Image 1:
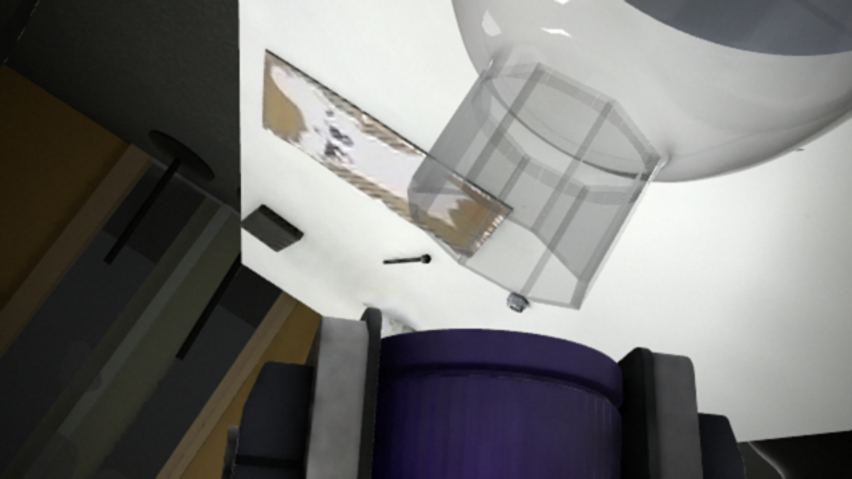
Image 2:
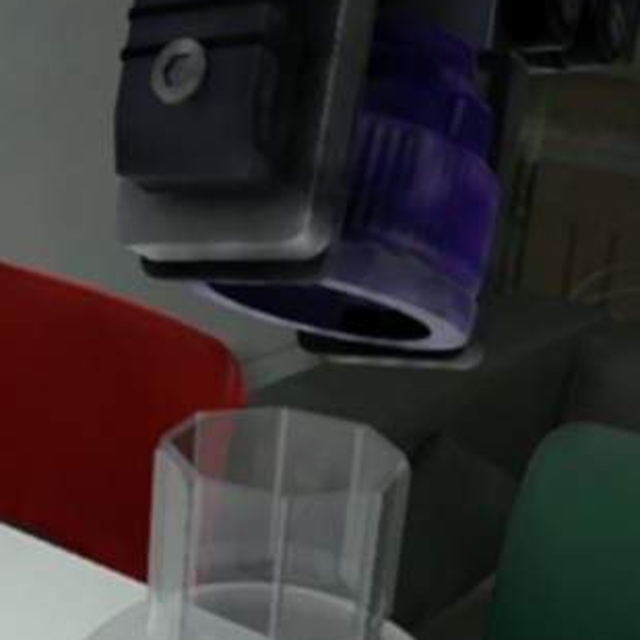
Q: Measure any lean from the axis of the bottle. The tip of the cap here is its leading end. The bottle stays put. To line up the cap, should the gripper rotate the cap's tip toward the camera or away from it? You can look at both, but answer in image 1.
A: Rotate the tip 5° toward the camera.
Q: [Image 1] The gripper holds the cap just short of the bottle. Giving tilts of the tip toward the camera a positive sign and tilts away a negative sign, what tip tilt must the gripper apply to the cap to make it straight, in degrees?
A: +5°
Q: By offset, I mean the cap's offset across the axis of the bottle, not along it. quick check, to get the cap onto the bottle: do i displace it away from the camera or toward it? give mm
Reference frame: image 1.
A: away from the camera, 1.1 mm
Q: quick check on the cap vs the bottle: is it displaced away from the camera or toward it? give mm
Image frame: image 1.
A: toward the camera, 1.1 mm
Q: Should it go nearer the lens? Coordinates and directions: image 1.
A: No
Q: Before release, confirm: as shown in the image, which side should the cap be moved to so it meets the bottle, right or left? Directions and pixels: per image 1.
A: Left
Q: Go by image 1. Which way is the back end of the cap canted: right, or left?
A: It's canted right.
